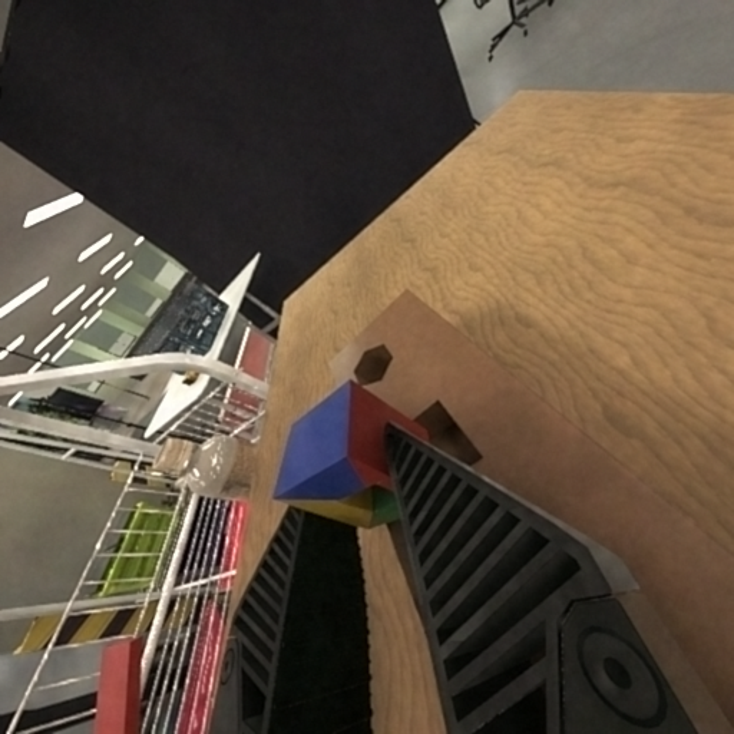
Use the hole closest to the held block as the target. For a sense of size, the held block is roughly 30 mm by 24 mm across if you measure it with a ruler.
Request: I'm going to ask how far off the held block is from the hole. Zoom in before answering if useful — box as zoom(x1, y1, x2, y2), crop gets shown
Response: zoom(190, 340, 510, 660)
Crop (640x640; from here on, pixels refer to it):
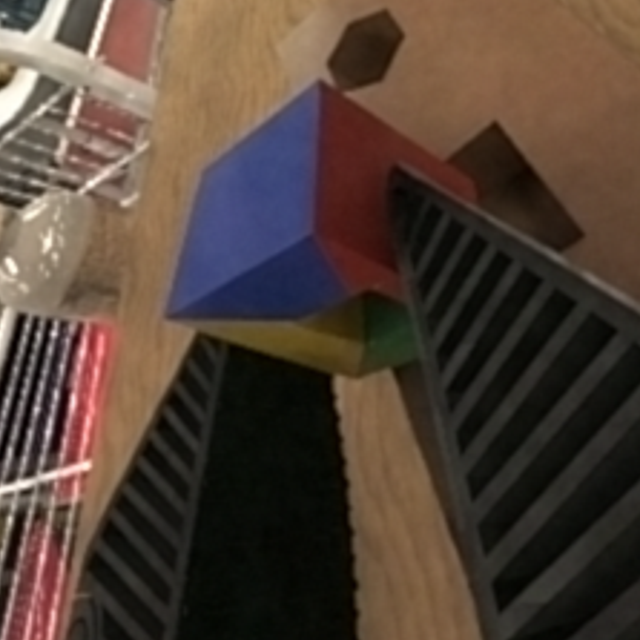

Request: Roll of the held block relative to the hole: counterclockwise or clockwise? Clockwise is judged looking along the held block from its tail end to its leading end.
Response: Clockwise

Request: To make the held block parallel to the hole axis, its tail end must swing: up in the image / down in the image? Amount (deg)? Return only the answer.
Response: Down, 3°

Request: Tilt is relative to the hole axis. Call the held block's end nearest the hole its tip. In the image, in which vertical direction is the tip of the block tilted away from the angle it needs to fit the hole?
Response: Down

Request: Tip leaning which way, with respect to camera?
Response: Toward the camera.

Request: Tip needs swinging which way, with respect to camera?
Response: Away from the camera.

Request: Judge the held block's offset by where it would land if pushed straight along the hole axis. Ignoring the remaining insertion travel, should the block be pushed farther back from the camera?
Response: No.

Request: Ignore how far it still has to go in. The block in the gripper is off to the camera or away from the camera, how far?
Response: Away from the camera, 2.7 mm.
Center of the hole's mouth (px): (464, 225)
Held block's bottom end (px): (416, 278)
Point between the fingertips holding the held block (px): (345, 188)
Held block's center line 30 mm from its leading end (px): (277, 210)
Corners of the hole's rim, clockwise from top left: (373, 217), (495, 118), (586, 235), (428, 348)
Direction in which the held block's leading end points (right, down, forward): [0.71, 0.53, 0.46]
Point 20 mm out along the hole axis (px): (402, 192)
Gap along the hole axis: 4.7 mm
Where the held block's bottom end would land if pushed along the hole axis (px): (430, 283)
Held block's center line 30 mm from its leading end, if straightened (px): (295, 236)
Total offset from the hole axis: 11.7 mm
